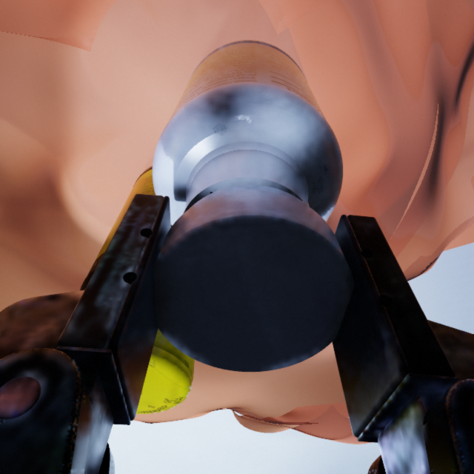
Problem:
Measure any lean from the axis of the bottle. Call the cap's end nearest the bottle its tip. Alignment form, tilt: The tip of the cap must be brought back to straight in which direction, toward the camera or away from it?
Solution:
The tip must be brought back 7.5° toward the camera.
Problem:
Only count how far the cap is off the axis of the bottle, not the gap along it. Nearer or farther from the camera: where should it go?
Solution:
nearer
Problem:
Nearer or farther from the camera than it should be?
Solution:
farther
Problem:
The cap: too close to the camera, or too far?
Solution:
Too far
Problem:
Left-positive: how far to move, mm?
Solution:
0.6 mm
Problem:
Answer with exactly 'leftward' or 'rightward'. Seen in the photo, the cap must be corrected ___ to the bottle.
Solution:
leftward
